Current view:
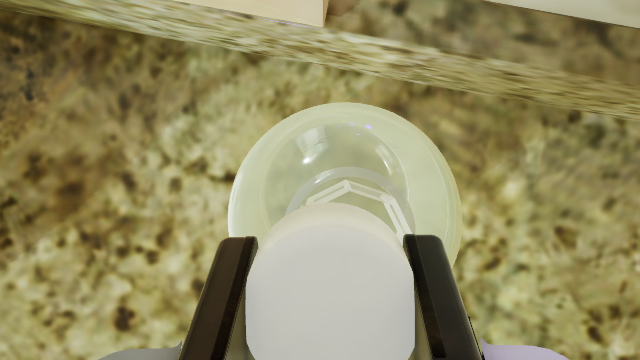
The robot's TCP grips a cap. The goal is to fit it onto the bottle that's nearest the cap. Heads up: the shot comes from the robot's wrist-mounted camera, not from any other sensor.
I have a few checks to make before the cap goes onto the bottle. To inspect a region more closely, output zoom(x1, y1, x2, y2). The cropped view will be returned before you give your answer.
zoom(170, 90, 440, 360)
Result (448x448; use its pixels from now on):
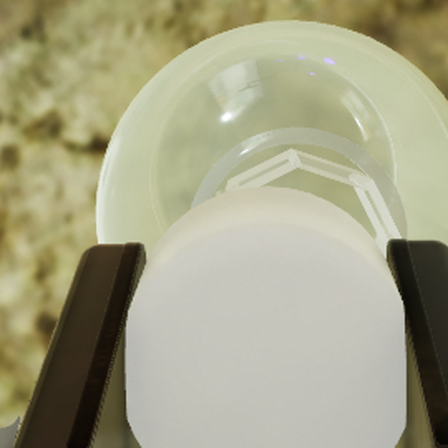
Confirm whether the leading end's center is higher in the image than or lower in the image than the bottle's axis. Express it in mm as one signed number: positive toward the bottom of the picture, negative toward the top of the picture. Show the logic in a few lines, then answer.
Leading end at [266, 315], bottle at [303, 257]
Gap along the axis ≈ 4.0 mm
Pushed straight on, it lands at [266, 308]
Its miss has a component of 50.6 px toward the bottom of the picture
Scale that way ≈ 9.04 px/mm
Offset = 50.6 / 9.04 = 5.6 mm
Answer: 5.6
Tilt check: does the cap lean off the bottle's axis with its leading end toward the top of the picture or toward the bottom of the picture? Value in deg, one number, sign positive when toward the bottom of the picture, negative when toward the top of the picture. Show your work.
Leading end at [266, 315]
10 mm back along its center line: [267, 345]
If it were straight, that would be at [267, 335]
The difference has a component of 9.9 px toward the bottom of the picture
At about 10.25 px/mm, that's 9.9 / 10.25 = 1.0 mm
Its rear end leans asin(1.0 / 10) = 6° that way, so its leading end points toward the top of the picture
Answer: -6
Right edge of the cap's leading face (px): [398, 315]
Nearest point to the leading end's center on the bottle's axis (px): [305, 262]
